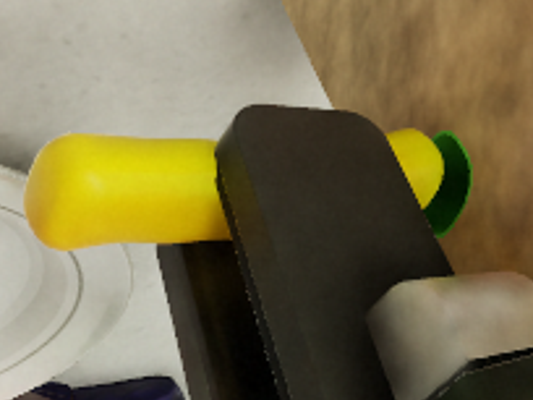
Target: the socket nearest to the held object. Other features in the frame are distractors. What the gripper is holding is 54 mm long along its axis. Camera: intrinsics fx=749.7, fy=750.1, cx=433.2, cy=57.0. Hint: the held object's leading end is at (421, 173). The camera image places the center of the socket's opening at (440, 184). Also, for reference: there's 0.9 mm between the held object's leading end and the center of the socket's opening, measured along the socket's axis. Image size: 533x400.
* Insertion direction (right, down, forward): [0.83, 0.09, 0.56]
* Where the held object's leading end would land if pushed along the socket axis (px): (426, 173)

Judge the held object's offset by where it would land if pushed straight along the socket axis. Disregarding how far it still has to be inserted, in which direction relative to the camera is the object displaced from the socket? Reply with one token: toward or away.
away

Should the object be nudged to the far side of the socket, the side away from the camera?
No

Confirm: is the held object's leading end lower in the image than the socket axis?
No

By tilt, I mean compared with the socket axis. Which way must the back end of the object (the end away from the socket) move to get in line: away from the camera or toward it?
Away from the camera

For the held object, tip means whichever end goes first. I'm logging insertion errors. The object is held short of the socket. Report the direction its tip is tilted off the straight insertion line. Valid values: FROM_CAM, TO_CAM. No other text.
FROM_CAM
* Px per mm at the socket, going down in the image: 6.9
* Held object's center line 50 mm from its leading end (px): (79, 194)
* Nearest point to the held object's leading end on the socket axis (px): (434, 185)

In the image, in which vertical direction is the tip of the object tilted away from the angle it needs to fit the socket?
Up

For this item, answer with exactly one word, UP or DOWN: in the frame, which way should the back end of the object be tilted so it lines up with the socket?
UP
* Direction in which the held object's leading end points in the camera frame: [0.70, 0.07, 0.71]
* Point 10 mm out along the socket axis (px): (381, 185)
